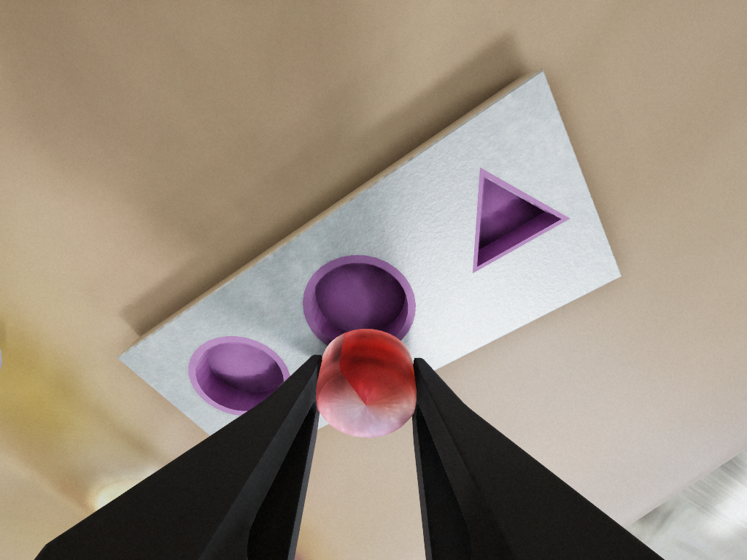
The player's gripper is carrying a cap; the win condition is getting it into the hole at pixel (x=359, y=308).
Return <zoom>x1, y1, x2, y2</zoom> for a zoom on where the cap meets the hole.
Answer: <zoom>220, 140, 510, 430</zoom>
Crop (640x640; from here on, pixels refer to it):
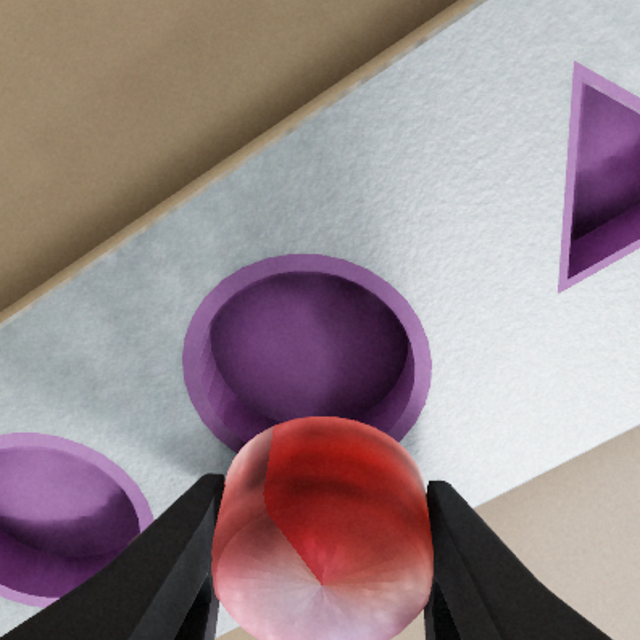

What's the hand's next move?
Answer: Swing the cap's back end 3° nearer to the camera, pivoting on its leading end. Shift the cap 3.6 mm to the left and 20.5 mm nearer to the camera. Then guide it straight in.

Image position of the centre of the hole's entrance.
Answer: (307, 371)

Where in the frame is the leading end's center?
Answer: (325, 499)

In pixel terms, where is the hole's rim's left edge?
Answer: (197, 367)

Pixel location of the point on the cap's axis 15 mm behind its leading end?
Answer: (323, 573)

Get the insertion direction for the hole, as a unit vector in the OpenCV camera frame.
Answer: [0.00, -0.41, 0.91]

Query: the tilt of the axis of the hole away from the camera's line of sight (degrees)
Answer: 29°

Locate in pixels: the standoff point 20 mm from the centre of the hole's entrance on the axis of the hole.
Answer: (302, 447)

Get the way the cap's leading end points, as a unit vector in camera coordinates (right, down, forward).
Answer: [0.00, -0.46, 0.89]

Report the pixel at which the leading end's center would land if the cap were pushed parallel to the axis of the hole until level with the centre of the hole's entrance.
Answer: (325, 481)

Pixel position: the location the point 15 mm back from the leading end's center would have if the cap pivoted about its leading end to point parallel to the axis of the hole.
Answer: (324, 568)
